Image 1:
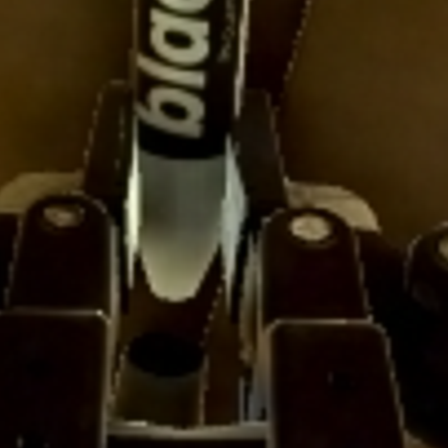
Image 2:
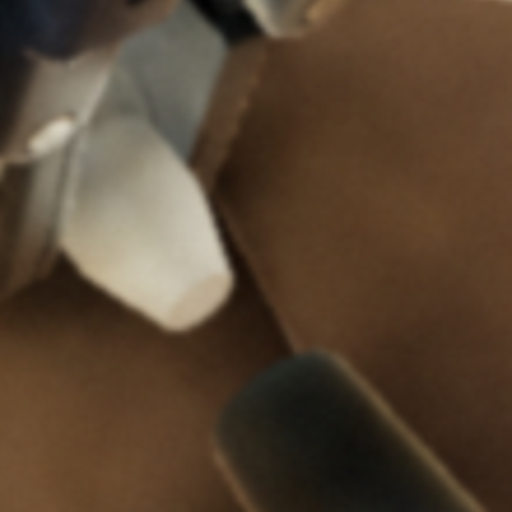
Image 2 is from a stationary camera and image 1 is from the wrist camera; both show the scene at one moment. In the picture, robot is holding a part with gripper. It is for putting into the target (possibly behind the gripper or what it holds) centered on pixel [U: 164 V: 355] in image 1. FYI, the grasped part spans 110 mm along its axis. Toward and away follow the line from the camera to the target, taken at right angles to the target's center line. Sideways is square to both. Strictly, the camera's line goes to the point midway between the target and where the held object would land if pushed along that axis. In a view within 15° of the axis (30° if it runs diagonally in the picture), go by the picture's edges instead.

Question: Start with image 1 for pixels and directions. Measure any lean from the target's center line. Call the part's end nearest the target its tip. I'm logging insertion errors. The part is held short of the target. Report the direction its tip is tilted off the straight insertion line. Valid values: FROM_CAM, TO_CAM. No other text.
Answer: FROM_CAM
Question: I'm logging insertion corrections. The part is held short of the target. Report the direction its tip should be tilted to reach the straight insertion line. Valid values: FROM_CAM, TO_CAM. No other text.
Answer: TO_CAM
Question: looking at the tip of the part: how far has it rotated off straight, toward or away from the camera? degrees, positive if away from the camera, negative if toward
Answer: +5°
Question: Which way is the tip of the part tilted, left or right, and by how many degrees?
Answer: Right, 4 degrees
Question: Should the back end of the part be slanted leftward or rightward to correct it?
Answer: It should be slanted rightward.
